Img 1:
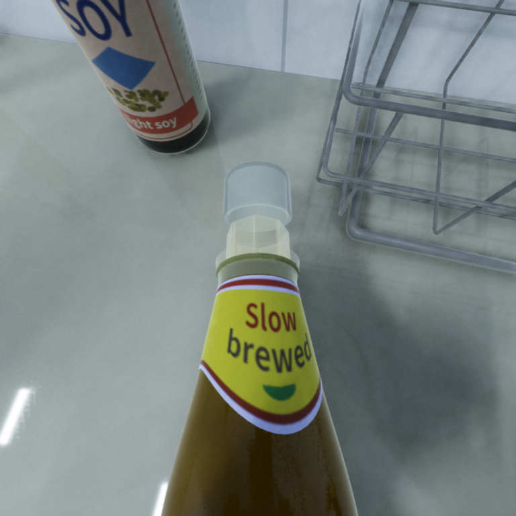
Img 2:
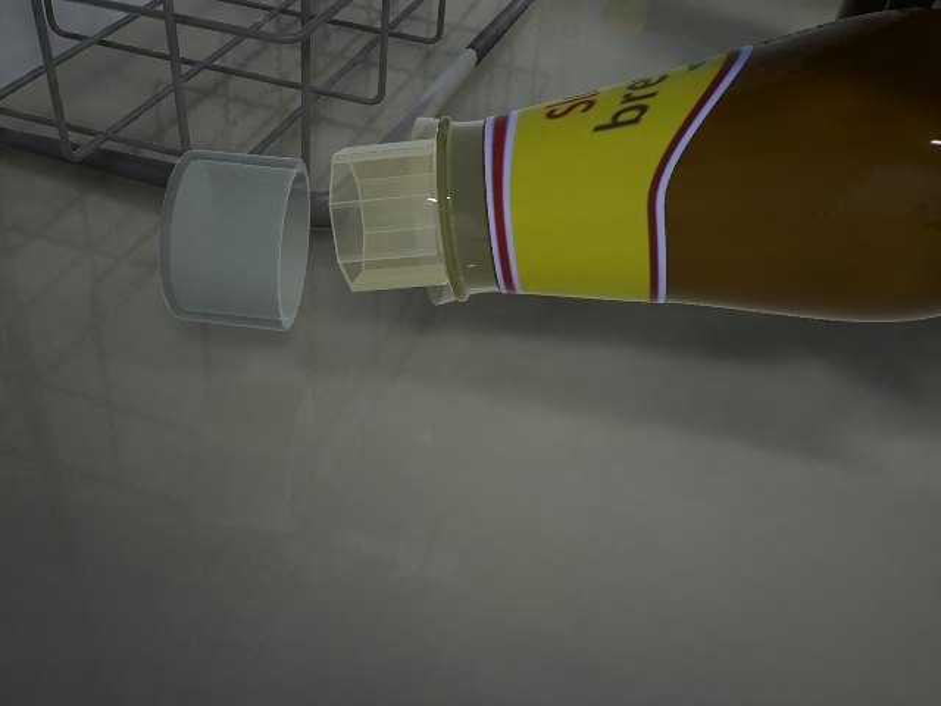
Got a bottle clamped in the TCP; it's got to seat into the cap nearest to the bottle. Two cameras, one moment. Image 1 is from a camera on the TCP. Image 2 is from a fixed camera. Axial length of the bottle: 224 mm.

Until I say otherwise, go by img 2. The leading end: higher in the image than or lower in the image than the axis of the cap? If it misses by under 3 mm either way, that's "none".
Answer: Higher

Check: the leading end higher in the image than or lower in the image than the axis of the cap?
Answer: Higher

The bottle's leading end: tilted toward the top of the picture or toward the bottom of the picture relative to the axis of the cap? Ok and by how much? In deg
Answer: Down, 11°

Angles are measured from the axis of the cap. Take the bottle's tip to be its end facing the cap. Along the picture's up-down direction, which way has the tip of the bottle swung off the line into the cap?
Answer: Downward

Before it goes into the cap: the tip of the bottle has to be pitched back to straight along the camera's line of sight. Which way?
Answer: Toward the lens

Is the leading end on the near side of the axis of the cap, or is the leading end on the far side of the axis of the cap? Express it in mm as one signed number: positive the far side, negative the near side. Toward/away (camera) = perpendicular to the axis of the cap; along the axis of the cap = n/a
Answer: -3.5

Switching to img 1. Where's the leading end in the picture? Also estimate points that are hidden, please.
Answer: (257, 233)

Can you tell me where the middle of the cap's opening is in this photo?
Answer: (257, 219)

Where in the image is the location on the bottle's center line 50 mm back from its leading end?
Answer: (258, 355)

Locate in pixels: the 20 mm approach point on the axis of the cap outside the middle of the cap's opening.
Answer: (257, 261)

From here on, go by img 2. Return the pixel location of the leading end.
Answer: (348, 219)

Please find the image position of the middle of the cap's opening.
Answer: (294, 246)

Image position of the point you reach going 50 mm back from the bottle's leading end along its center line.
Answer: (625, 193)

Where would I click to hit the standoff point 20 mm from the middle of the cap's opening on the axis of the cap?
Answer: (402, 257)

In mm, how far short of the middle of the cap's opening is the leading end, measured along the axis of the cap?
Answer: 9.8 mm

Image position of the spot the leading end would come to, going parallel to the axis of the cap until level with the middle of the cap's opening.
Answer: (294, 213)

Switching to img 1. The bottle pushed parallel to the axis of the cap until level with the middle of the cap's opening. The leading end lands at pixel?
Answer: (257, 212)
